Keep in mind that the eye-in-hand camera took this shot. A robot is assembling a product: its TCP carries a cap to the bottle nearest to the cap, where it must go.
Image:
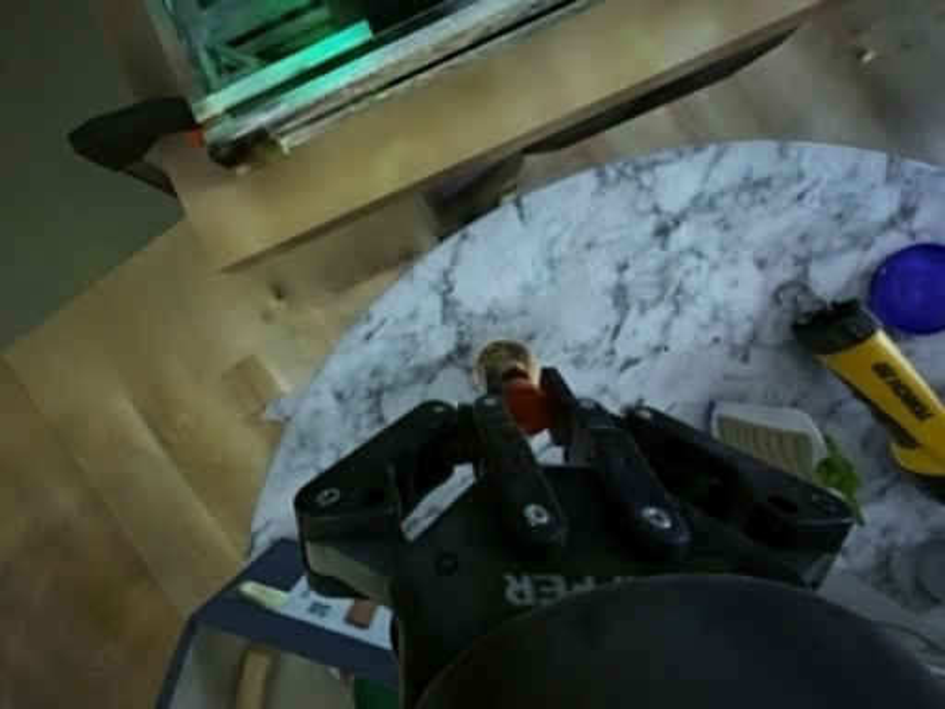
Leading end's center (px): [518, 400]
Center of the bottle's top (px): [513, 385]
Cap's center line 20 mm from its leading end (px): [527, 415]
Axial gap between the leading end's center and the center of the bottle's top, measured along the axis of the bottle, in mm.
Unclear from nearly end-on: roughly 8 to 27 mm. A look from the side would settle it.
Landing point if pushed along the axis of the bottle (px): [517, 396]
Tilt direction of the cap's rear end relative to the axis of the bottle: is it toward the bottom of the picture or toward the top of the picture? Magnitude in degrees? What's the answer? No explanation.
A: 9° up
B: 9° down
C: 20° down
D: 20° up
B
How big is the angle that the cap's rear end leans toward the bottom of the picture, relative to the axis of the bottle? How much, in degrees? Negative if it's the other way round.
9
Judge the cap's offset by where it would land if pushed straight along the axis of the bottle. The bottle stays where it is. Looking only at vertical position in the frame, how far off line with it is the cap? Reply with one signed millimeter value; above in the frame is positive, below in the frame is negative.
-5.7 mm
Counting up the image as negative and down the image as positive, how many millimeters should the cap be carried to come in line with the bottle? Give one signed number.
-5.7 mm
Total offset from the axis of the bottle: 6.0 mm
